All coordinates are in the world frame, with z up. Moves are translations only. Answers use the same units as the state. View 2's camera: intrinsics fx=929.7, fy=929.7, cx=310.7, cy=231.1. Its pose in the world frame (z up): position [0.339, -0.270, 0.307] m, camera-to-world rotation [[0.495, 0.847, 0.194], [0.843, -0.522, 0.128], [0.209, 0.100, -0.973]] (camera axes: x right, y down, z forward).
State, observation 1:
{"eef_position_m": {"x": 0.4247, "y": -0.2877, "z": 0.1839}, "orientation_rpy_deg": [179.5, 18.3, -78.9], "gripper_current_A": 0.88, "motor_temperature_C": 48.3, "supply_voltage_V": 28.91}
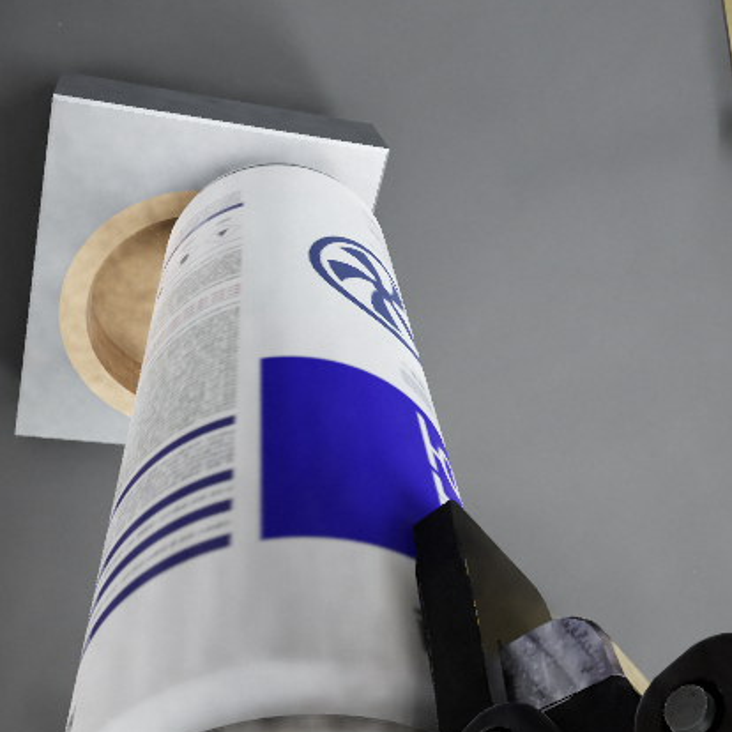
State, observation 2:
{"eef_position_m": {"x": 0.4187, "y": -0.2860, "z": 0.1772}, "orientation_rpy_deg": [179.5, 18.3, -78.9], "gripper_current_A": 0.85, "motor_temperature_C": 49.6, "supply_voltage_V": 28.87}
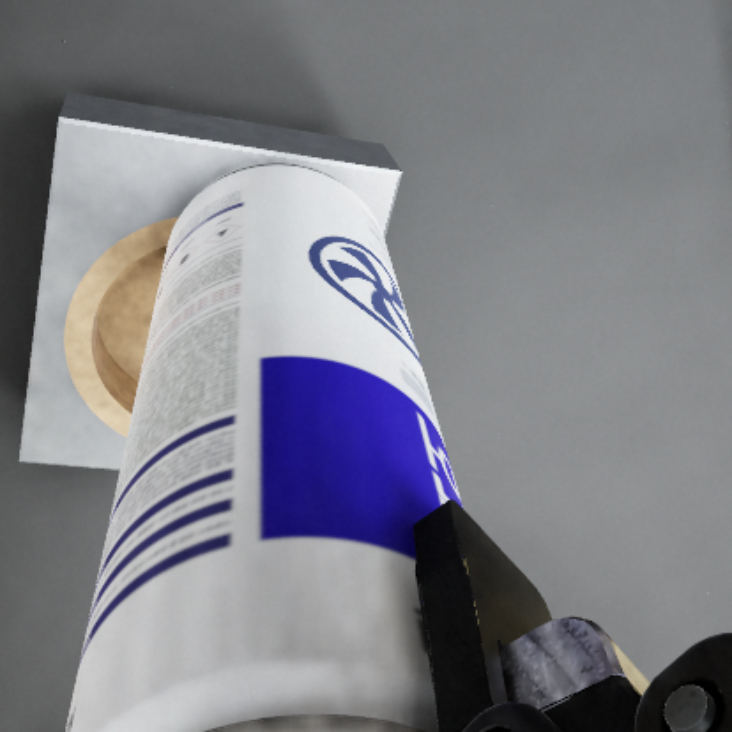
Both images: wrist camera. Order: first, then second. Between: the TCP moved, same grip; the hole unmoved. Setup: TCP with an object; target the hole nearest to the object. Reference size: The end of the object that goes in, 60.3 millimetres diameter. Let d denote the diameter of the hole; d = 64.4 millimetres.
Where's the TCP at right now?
{"x": 0.4187, "y": -0.2860, "z": 0.1772}
